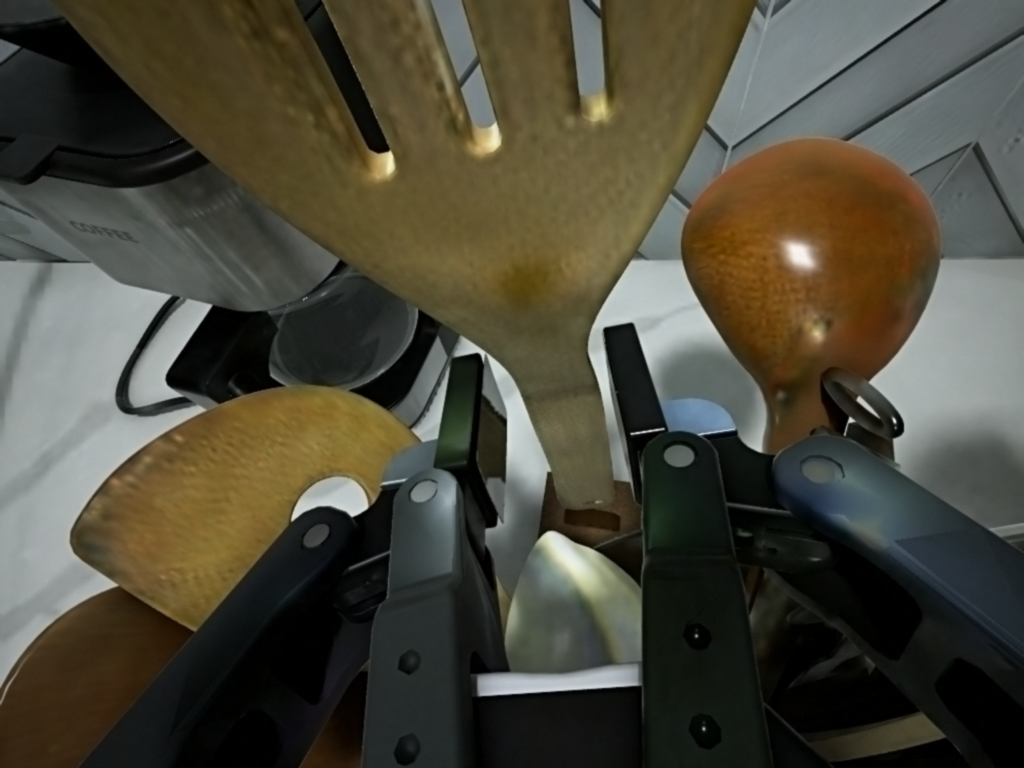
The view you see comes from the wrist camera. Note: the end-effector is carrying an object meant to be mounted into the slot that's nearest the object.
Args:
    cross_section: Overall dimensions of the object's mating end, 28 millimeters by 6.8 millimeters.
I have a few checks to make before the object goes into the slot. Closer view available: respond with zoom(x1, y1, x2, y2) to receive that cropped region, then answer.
zoom(520, 400, 670, 550)
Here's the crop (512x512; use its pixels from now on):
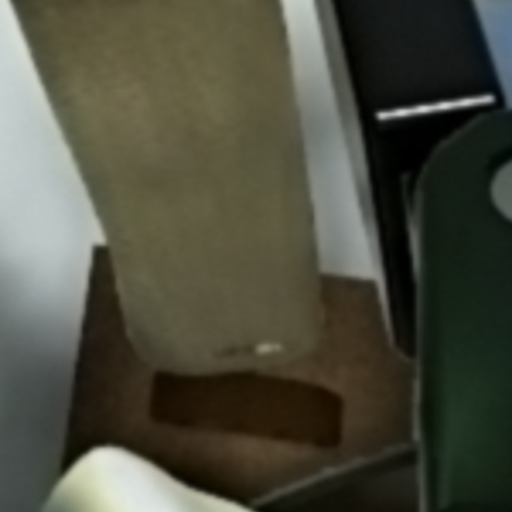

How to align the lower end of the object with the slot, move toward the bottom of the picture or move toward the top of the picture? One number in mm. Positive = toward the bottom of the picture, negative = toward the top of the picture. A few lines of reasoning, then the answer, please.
Bottom at (239, 353), slot at (246, 403)
Gap along the axis ≈ 14.1 mm
Pushed straight in, it lands at (238, 376)
Its miss has a component of 27.0 px toward the top of the picture
Scale that way ≈ 6.0 px/mm
Offset = 27.0 / 6.0 = 4.5 mm
=> 4.5

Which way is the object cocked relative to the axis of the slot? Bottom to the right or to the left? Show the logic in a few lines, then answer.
Bottom at (239, 353)
50 mm back along its center line: (216, 284)
If it were straight, that would be at (246, 252)
The difference has a component of 32.2 px to the left
At about 7.47 px/mm, that's 32.2 / 7.47 = 4.3 mm
Its top leans asin(4.3 / 50) = 5° that way, so its bottom points to the right
=> right

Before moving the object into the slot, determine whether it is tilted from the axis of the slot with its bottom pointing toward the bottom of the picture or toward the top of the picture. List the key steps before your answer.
Bottom at (239, 353)
50 mm back along its center line: (216, 284)
If it were straight, that would be at (246, 252)
The difference has a component of 30.3 px toward the bottom of the picture
At about 7.17 px/mm, that's 30.3 / 7.17 = 4.2 mm
Its top leans asin(4.2 / 50) = 5° that way, so its bottom points toward the top of the picture
=> up

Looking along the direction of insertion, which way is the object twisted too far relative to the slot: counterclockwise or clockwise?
counterclockwise

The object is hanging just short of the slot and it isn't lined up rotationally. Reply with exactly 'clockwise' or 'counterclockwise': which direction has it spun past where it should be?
counterclockwise

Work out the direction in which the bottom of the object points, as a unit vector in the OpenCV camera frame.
[0.20, 0.40, 0.90]

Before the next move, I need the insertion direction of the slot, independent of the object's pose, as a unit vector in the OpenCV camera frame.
[0.12, 0.48, 0.87]
